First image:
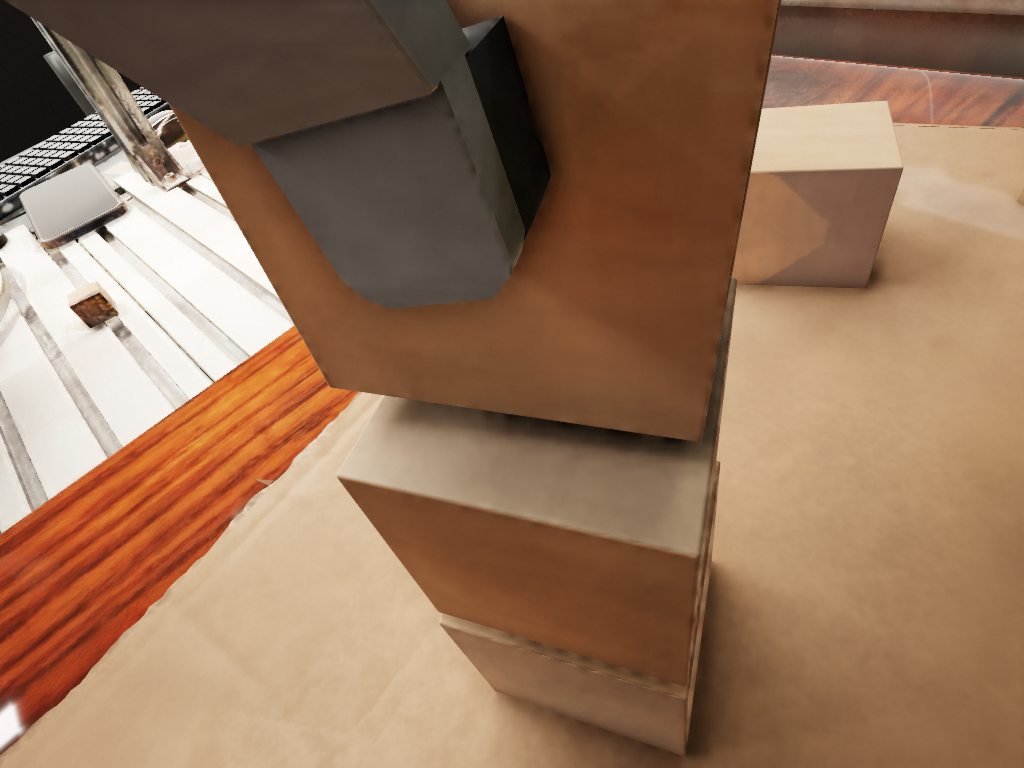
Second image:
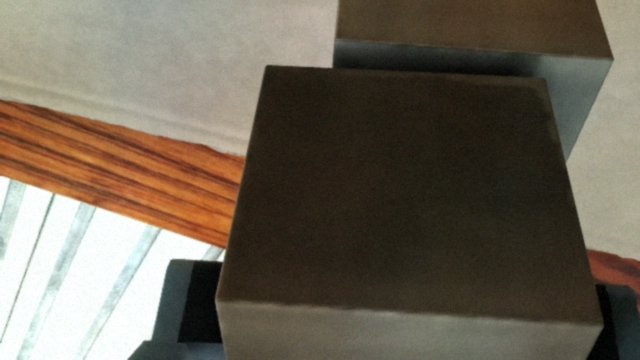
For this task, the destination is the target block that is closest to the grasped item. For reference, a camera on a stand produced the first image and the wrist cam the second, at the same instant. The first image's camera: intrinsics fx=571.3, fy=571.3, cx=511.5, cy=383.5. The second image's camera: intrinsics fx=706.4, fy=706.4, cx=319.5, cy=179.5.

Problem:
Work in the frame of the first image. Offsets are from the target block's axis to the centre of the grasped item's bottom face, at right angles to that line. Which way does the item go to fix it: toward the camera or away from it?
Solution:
Toward the camera, 13.2 mm.

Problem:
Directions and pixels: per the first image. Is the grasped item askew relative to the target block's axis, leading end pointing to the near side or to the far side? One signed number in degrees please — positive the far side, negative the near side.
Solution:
1

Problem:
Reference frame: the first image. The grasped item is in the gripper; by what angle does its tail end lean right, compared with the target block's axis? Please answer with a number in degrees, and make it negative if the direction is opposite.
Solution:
3

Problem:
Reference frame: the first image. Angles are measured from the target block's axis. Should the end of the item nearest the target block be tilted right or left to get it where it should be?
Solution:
right

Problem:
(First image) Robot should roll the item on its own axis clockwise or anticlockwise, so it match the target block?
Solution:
clockwise

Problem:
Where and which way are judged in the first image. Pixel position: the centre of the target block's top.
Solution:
(548, 370)

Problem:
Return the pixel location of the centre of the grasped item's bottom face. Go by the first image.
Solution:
(543, 294)

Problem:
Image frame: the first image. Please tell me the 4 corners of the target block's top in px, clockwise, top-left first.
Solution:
(461, 262), (740, 274), (702, 559), (330, 479)

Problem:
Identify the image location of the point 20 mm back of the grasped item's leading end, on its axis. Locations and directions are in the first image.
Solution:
(531, 197)

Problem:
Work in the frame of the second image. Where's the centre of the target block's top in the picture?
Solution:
(448, 146)

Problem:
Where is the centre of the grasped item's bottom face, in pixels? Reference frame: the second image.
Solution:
(393, 174)

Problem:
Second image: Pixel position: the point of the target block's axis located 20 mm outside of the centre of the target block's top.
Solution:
(452, 212)

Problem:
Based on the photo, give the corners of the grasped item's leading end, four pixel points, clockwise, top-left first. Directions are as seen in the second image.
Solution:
(264, 63), (546, 76), (493, 260), (277, 247)

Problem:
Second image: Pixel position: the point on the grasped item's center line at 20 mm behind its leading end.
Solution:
(392, 239)

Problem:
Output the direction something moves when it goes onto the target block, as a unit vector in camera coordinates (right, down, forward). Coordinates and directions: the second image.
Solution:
[0.07, -0.76, 0.65]

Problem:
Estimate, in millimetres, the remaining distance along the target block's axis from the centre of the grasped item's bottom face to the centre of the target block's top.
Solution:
6.6 mm

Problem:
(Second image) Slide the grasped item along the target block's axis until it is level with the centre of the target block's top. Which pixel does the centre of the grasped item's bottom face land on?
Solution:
(393, 153)

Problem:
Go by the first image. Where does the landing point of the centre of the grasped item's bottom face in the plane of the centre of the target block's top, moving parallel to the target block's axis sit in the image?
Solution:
(548, 320)

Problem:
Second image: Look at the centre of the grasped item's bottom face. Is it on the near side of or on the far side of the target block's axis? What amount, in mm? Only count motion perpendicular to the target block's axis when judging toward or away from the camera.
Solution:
1.7 mm to the far side

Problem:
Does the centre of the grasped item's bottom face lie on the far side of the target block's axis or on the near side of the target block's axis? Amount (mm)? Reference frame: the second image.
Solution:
1.7 mm to the far side
